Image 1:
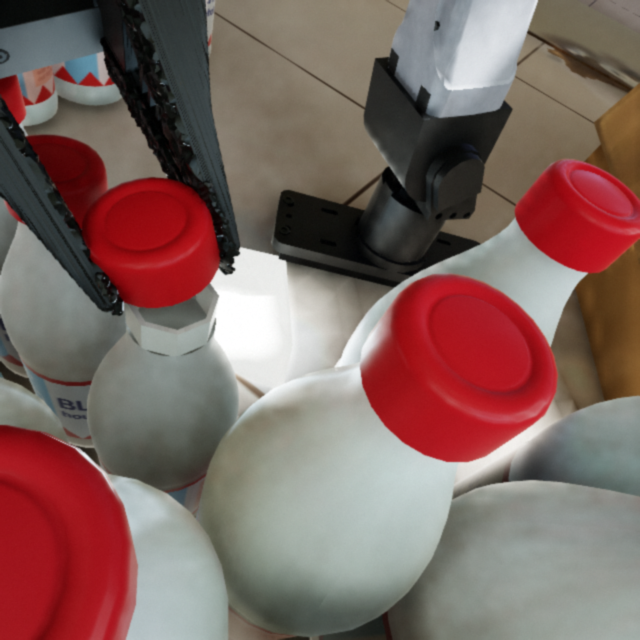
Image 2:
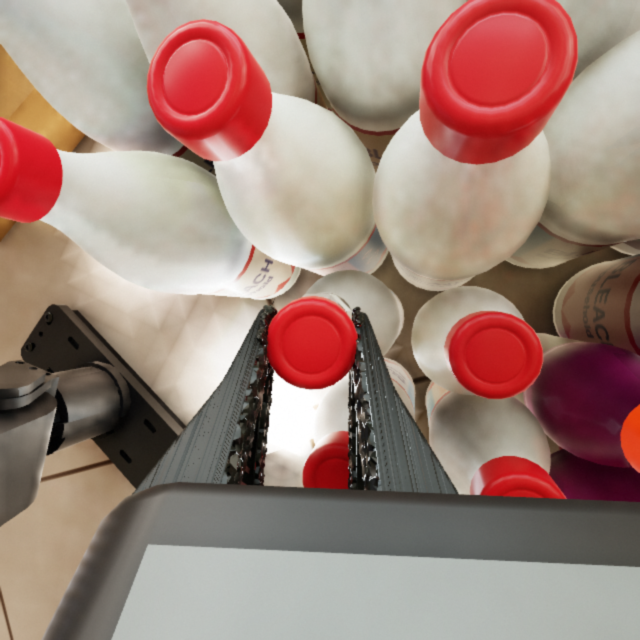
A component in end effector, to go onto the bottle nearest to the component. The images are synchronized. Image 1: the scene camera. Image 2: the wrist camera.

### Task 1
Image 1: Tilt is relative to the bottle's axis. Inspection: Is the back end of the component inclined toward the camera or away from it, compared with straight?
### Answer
The back end is inclined 3.9° toward the camera.

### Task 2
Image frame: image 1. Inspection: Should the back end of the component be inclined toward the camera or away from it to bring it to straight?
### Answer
The back end should be inclined 3.9° away from the camera.

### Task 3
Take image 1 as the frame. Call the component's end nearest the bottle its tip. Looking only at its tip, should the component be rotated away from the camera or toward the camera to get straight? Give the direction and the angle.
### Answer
Toward the camera, 3.9°

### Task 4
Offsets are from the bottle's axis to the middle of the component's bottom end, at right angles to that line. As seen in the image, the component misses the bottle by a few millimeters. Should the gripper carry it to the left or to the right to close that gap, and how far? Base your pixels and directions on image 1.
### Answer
To the right, 3 mm

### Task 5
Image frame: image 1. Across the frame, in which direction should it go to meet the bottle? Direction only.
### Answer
right

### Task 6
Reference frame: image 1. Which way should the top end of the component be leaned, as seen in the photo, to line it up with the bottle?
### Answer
Right

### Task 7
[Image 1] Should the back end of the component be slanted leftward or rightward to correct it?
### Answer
It should be slanted rightward.

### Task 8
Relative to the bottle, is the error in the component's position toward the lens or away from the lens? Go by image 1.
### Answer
Away from the lens

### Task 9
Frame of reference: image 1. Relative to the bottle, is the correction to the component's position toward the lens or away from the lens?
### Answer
Toward the lens

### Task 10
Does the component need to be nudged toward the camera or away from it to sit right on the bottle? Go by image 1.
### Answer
Toward it
